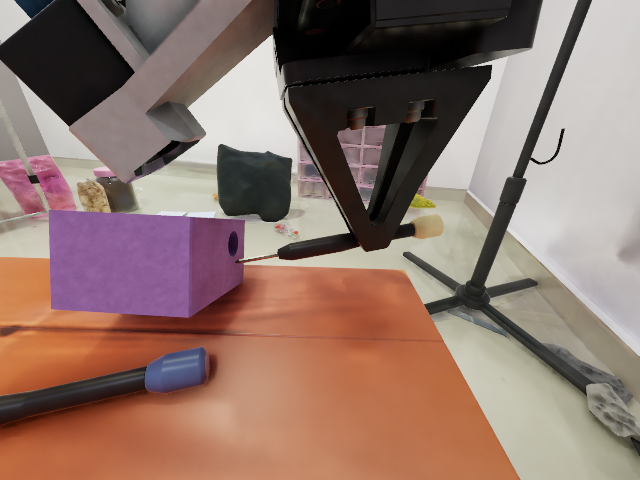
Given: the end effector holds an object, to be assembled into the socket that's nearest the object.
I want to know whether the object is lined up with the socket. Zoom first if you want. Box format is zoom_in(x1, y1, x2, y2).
zoom_in(190, 210, 310, 330)
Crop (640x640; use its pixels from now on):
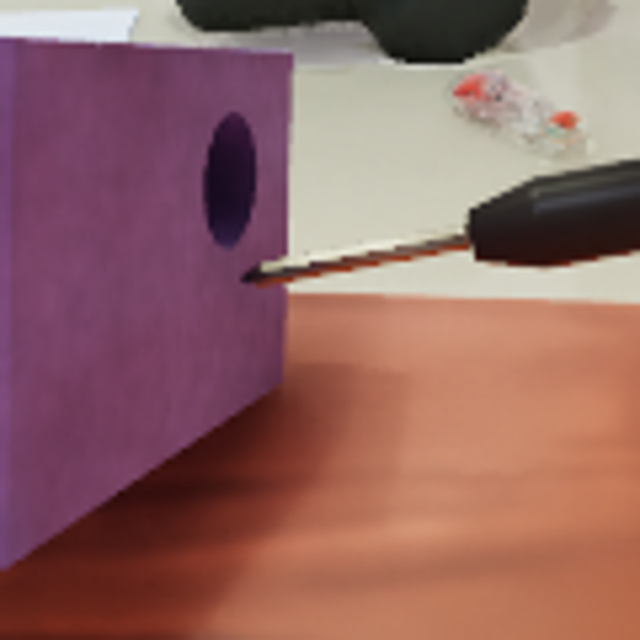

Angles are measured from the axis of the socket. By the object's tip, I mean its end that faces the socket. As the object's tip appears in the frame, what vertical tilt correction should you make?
Tip tilted up

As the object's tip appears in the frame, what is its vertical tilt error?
Tip tilted down

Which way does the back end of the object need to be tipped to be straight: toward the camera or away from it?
The back end needs to be tipped toward the camera.

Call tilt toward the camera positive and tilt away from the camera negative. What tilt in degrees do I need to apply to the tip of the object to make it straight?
-7°
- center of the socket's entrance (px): (231, 180)
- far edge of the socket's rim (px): (256, 184)
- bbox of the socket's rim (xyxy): [203, 112, 257, 249]
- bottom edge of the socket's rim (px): (226, 249)
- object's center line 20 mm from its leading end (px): (446, 240)
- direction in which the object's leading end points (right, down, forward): [-0.98, 0.18, -0.10]
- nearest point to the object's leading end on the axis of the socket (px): (245, 181)
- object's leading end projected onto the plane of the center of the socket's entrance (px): (222, 278)
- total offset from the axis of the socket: 9.4 mm
